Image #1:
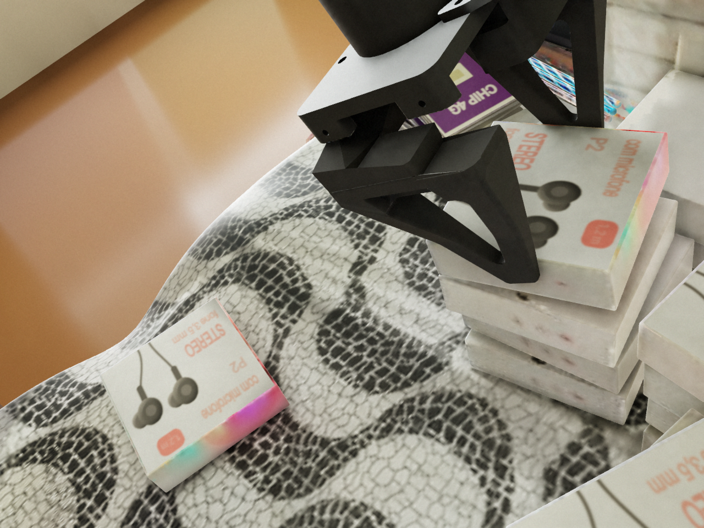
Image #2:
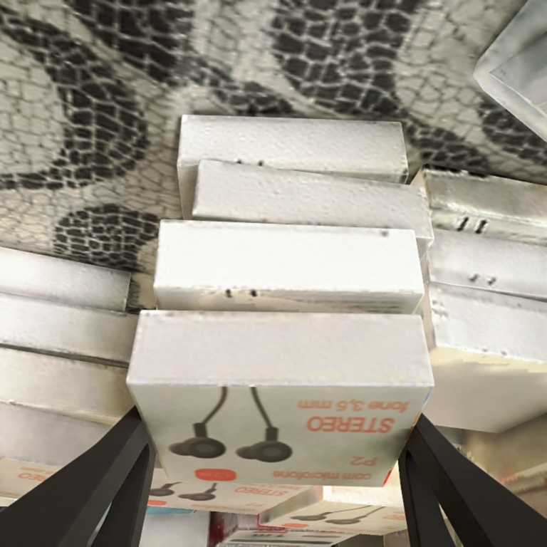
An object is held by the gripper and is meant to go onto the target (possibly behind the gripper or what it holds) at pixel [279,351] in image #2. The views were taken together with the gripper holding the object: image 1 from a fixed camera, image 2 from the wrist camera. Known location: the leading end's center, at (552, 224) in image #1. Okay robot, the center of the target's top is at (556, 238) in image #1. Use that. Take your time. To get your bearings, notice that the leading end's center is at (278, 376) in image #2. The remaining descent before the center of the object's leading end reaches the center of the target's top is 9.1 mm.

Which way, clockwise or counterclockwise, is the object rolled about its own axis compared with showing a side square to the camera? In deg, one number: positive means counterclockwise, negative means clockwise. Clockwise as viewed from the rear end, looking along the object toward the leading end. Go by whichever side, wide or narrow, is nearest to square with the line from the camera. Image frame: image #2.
0
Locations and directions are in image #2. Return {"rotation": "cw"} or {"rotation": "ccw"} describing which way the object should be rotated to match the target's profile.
{"rotation": "cw"}
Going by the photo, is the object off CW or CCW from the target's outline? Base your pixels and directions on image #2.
It's off 3° CCW.
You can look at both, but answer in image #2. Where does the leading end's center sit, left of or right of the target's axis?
Left
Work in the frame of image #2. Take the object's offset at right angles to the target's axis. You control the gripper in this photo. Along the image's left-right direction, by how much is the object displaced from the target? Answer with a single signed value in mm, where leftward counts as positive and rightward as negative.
+0.6 mm
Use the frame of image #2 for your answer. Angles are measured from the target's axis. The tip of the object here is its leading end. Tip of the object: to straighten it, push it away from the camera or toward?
Toward
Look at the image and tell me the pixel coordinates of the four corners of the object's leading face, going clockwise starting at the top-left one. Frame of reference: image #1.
(503, 156), (670, 171), (616, 311), (437, 276)
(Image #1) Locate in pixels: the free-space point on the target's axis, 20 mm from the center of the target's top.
(554, 205)
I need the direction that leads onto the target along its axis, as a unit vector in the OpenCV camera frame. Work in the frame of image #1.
[0.25, 0.64, 0.73]
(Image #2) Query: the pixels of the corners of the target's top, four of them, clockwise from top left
(152, 286), (424, 296), (368, 396), (176, 391)
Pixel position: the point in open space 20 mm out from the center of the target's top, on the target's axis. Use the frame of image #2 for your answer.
(280, 411)
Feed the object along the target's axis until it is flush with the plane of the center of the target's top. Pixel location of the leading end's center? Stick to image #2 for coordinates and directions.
(278, 350)
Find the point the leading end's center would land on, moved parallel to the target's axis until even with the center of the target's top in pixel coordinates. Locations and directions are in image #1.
(553, 238)
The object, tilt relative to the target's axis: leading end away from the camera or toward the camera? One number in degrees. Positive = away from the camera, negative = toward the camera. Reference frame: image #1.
-1
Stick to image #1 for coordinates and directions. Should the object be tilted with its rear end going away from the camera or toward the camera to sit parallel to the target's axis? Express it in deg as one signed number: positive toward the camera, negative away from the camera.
1
